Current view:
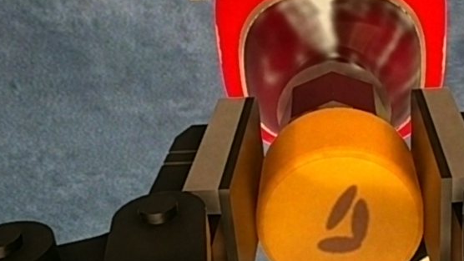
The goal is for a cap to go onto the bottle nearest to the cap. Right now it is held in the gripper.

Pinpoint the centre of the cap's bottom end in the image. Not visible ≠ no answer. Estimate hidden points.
[338, 177]

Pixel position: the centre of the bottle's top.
[335, 152]

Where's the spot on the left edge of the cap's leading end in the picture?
[261, 180]

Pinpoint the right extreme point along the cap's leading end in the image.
[415, 175]

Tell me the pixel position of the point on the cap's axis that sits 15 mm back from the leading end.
[340, 217]

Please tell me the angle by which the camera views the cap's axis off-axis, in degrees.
28°

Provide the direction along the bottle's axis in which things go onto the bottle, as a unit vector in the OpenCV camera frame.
[-0.04, -0.51, 0.86]

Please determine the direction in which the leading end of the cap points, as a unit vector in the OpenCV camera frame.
[-0.04, -0.43, 0.90]

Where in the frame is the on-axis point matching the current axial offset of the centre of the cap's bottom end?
[336, 186]

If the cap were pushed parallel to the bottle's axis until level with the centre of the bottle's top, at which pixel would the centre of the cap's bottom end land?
[337, 144]

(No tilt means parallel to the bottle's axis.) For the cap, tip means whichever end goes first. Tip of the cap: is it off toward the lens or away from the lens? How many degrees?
Away from the lens, 6°

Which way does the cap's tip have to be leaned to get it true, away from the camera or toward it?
Toward

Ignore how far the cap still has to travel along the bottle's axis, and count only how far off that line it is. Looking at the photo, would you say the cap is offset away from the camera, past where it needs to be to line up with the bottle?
No
